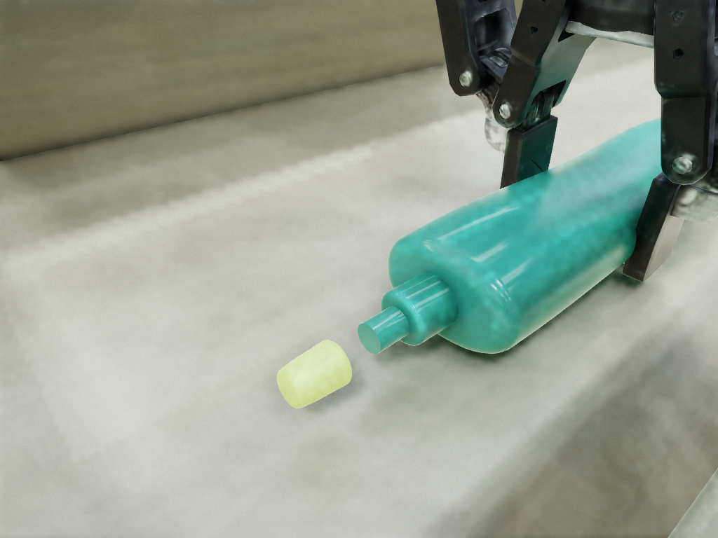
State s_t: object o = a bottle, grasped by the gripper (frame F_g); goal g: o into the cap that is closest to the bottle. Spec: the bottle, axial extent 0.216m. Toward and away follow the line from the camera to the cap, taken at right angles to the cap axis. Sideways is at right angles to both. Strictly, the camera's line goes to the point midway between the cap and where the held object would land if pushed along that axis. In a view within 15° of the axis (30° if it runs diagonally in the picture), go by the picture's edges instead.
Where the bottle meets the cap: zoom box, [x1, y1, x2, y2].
[310, 290, 460, 440]
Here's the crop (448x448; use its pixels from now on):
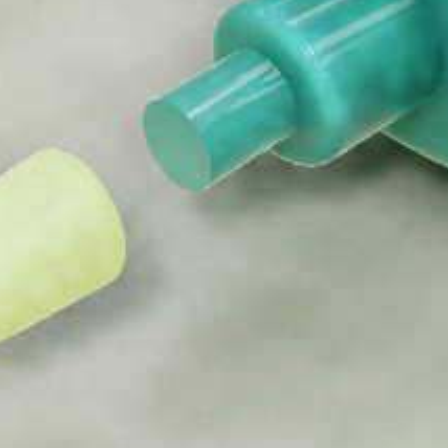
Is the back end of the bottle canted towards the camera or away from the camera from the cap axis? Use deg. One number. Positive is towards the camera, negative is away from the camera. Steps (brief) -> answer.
Leading end at (175, 145)
20 mm back along its center line: (339, 47)
If it were straight, that would be at (339, 51)
The difference has a component of 2.5 px towards the camera
At about 6.79 px/mm, that's 2.5 / 6.79 = 0.4 mm
Its back end leans asin(0.4 / 20) = 1° that way, so its leading end points away from the camera
Answer: 1
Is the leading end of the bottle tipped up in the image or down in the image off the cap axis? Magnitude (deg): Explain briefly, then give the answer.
Leading end at (175, 145)
20 mm back along its center line: (339, 47)
If it were straight, that would be at (339, 51)
The difference has a component of 3.6 px up in the image
At about 11.09 px/mm, that's 3.6 / 11.09 = 0.3 mm
Its back end leans asin(0.3 / 20) = 1° that way, so its leading end points down in the image
Answer: Down, 1°
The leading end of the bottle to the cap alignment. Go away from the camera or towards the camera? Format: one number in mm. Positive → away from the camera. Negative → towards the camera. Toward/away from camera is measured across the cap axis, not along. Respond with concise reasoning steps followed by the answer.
Leading end at (175, 145), cap at (83, 211)
Gap along the axis ≈ 9.8 mm
Pushed straight in, it lands at (85, 197)
Its miss has a component of 8.6 px towards the camera
Scale that way ≈ 5.72 px/mm
Offset = 8.6 / 5.72 = 1.5 mm
Answer: 1.5
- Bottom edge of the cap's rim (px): (113, 264)
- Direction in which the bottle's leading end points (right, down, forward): [-0.75, 0.37, -0.54]
